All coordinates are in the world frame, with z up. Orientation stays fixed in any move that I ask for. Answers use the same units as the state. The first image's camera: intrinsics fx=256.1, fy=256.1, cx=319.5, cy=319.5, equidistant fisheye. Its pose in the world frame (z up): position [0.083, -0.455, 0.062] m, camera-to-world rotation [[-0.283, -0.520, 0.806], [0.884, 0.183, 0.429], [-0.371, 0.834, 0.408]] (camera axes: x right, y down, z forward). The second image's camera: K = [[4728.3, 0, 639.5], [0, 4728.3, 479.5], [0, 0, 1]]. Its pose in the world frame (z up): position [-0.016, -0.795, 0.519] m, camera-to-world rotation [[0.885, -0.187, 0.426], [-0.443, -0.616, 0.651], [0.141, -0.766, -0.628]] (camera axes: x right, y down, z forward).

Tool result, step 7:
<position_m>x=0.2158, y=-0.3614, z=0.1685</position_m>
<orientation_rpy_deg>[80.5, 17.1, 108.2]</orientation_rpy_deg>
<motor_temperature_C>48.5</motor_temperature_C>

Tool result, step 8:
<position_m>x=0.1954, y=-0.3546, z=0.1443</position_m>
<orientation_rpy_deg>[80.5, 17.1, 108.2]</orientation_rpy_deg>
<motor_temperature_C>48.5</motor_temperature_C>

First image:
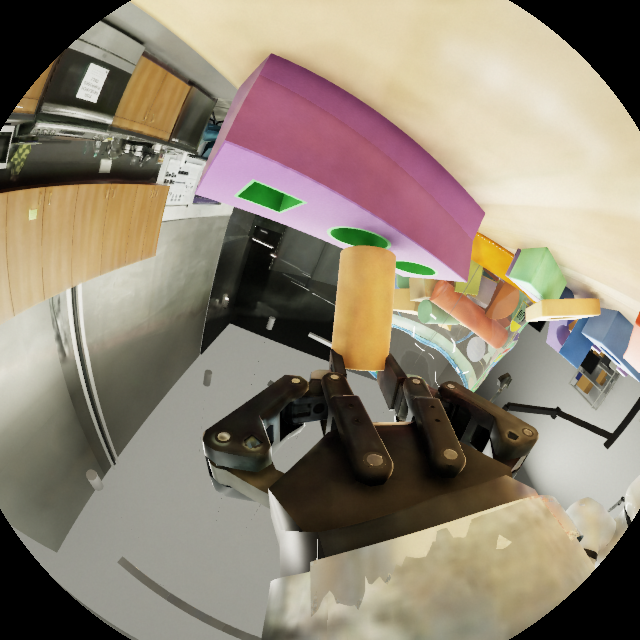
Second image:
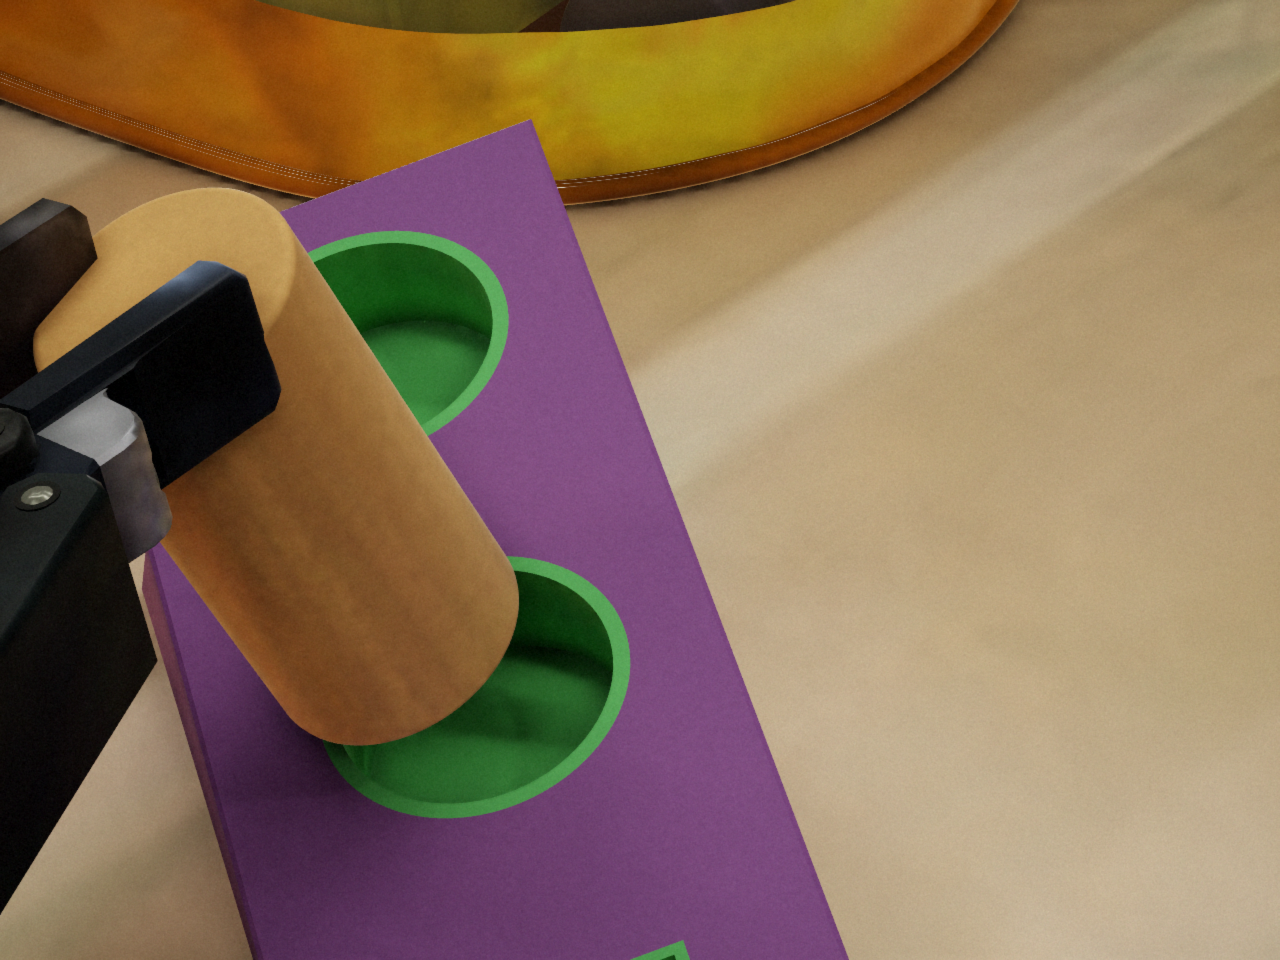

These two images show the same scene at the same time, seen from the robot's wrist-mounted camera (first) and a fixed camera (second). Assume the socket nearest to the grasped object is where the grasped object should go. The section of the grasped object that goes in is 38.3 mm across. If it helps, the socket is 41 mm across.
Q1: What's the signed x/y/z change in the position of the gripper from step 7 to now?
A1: x=-0.0204, y=0.0068, z=-0.0242
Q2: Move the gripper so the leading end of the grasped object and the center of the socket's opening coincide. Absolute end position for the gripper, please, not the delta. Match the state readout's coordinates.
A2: x=0.2051, y=-0.3607, z=0.1378
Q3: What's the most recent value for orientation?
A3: [80.5, 17.1, 108.2]
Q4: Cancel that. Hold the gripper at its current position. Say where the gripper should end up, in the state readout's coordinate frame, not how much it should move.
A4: x=0.1954, y=-0.3546, z=0.1443
